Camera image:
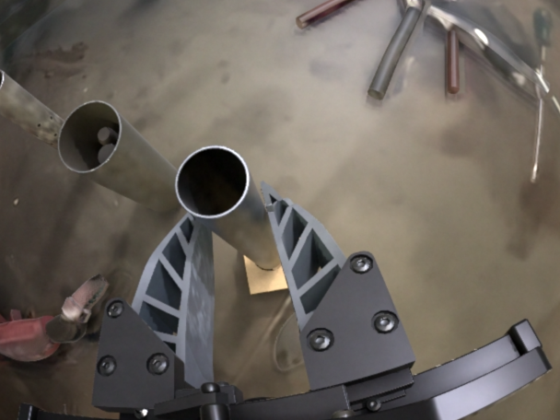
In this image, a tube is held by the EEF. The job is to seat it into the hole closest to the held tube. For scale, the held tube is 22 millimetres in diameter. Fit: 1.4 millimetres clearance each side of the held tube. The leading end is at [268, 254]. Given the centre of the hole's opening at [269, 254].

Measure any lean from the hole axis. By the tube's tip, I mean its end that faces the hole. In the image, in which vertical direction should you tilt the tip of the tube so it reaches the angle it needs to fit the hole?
Up
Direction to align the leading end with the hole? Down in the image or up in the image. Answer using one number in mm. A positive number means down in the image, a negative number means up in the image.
0.1
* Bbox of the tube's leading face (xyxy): [253, 239, 283, 269]
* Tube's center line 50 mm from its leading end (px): [259, 243]
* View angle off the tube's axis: 9°
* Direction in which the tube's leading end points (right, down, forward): [0.06, 0.42, 0.91]
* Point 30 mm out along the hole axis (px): [267, 253]
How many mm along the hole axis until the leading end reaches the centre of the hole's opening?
Hard to tell when looking along the axis: about 1 to 27 mm. A side view would settle it.
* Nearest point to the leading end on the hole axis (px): [268, 254]
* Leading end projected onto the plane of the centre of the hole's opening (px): [268, 254]
